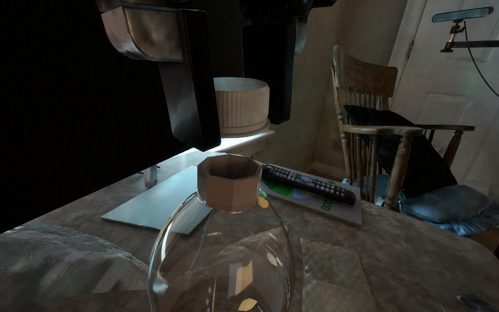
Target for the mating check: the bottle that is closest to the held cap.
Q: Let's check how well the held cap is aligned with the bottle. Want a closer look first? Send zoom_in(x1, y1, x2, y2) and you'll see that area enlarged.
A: zoom_in(150, 30, 330, 210)
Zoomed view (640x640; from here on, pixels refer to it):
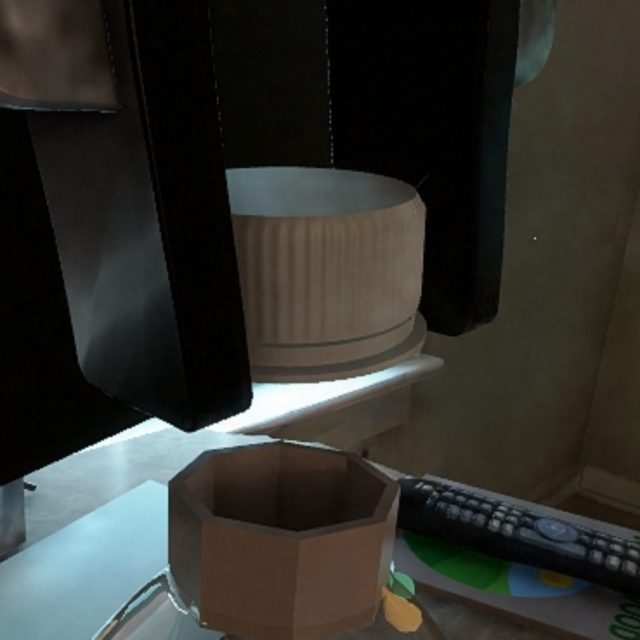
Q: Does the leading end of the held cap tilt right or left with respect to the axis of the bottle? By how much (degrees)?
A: Right, 4.5°
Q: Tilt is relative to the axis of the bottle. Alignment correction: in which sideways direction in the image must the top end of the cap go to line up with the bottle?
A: Right
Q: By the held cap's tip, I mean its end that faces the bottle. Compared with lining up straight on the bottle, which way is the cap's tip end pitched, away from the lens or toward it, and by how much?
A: Away from the lens, 7.6°
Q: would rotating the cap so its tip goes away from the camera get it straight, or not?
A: no
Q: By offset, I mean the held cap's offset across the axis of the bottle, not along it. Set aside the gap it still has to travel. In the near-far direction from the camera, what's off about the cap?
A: It's too far from the camera.
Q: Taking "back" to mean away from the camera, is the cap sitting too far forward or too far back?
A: too far back
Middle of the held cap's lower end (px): [291, 331]
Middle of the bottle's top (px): [287, 483]
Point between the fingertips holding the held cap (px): [303, 353]
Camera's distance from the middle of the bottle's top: 8.0 cm
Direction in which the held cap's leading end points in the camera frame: [-0.02, 0.87, 0.49]
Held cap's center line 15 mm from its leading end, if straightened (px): [300, 192]
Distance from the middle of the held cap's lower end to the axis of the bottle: 11.9 mm
